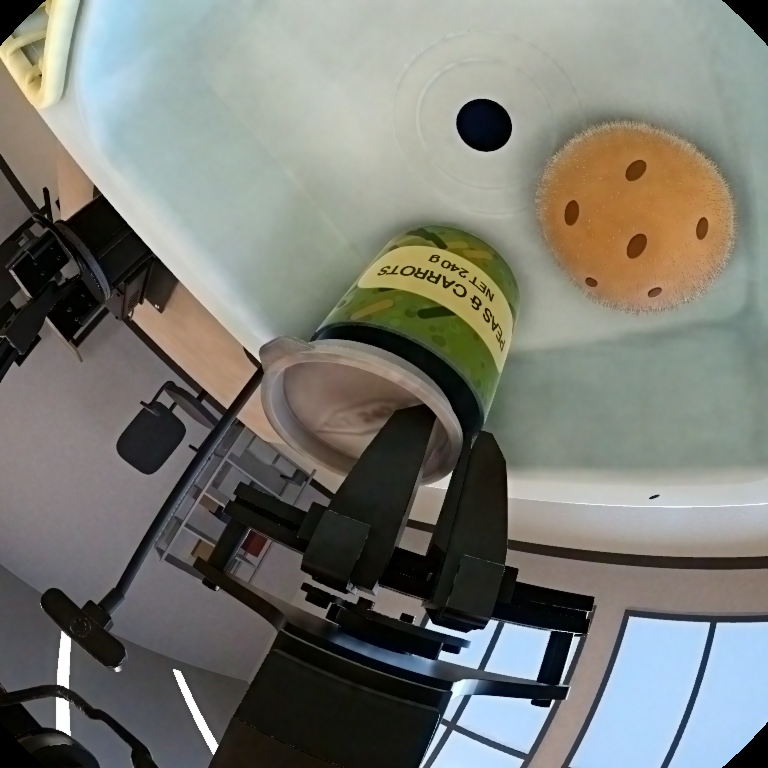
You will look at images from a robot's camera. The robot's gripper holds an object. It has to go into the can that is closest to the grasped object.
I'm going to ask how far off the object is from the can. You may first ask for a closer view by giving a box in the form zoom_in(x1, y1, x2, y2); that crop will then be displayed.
zoom_in(190, 220, 530, 560)
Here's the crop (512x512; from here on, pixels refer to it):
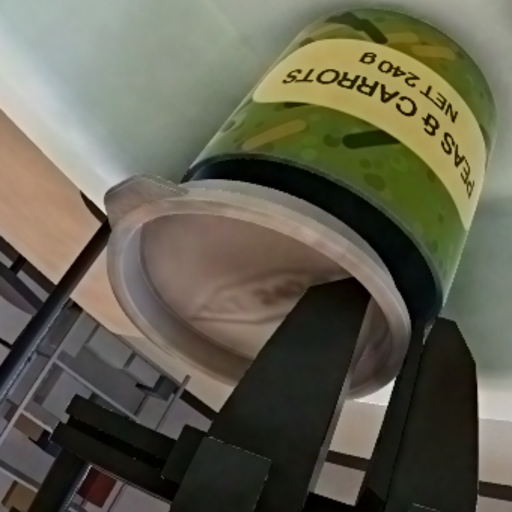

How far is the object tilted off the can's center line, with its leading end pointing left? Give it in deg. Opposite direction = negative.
7.1

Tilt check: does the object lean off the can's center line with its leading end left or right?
Left

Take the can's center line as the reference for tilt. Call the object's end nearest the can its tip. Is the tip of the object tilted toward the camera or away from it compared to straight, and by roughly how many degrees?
Away from the camera, 10.9°
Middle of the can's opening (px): (302, 262)
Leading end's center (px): (262, 288)
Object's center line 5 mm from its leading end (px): (254, 306)
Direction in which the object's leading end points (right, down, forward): [0.26, -0.71, 0.65]
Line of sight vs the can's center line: 61.1°
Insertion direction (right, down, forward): [0.43, -0.75, 0.50]
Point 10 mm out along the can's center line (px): (282, 299)
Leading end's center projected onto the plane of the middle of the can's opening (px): (281, 253)
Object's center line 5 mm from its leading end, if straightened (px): (251, 307)
